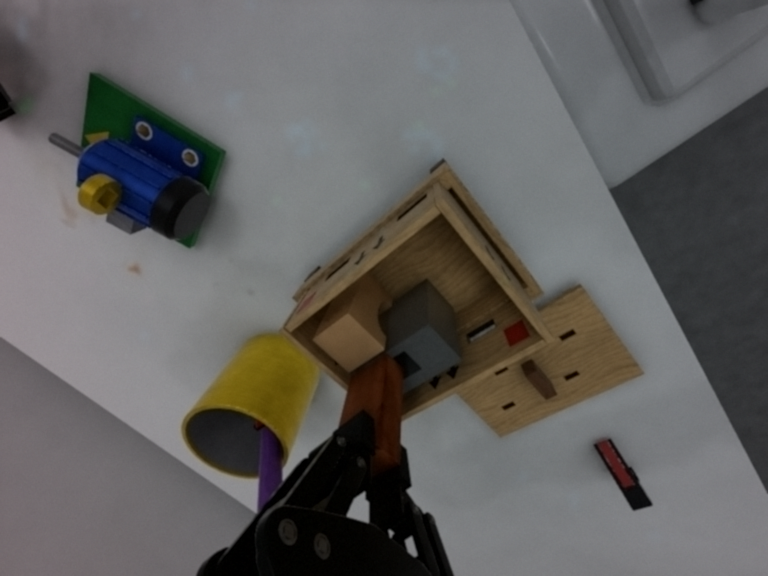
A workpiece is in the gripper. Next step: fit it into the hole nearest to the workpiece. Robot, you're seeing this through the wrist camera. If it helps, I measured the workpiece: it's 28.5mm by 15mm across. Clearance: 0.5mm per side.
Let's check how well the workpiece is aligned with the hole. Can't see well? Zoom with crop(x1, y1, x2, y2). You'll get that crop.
crop(300, 310, 470, 480)
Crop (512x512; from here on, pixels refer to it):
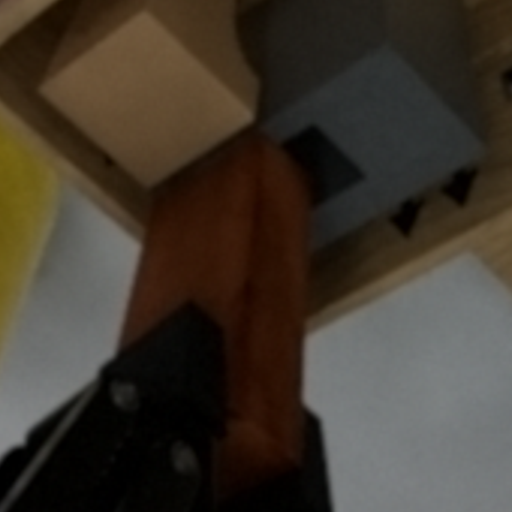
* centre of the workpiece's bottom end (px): x=231, y=188
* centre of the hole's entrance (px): x=281, y=186
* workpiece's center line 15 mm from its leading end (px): x=222, y=245
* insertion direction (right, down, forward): [0.10, -0.46, 0.88]
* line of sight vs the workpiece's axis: 41.4 deg
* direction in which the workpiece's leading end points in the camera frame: [0.08, -0.45, 0.89]
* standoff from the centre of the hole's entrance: 1.1 mm
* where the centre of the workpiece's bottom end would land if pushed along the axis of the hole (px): x=231, y=184
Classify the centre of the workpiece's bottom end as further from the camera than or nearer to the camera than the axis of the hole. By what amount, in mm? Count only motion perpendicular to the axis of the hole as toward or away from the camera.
further, 1.4 mm
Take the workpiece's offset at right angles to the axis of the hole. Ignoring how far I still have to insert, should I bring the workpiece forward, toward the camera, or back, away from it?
I should bring it forward.
